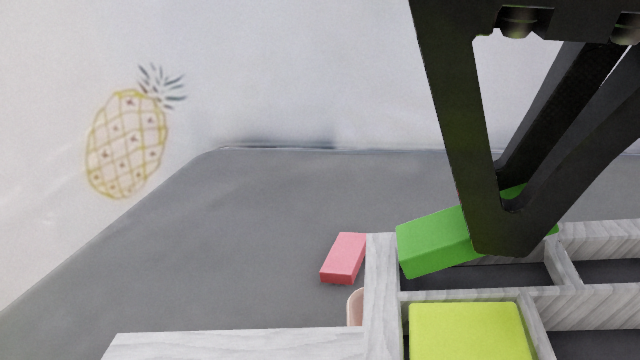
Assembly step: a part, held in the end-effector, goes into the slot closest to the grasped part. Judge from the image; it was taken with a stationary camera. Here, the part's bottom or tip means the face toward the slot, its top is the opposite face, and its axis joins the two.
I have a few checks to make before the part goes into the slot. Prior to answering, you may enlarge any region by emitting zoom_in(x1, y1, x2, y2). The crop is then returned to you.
zoom_in(300, 20, 640, 360)
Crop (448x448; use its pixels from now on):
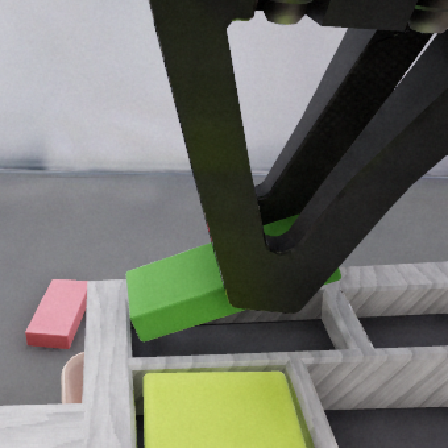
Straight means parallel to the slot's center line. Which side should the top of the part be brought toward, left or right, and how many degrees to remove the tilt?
Right, 17.2°
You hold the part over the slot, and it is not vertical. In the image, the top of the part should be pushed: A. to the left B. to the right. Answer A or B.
B
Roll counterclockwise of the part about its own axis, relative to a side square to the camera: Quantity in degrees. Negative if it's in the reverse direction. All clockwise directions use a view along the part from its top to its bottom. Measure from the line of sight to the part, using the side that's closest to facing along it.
-1.7
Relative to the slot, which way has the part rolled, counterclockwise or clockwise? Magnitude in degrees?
Counterclockwise, 1.7°
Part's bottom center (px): (230, 288)
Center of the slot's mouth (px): (230, 322)
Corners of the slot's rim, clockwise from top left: (127, 300), (323, 290), (352, 348), (129, 356)
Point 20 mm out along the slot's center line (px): (230, 245)
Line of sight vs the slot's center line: 54.6°
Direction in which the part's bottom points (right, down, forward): [0.42, 0.82, 0.38]
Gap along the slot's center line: 8.7 mm
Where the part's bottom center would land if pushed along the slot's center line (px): (230, 321)
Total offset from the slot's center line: 0.3 mm
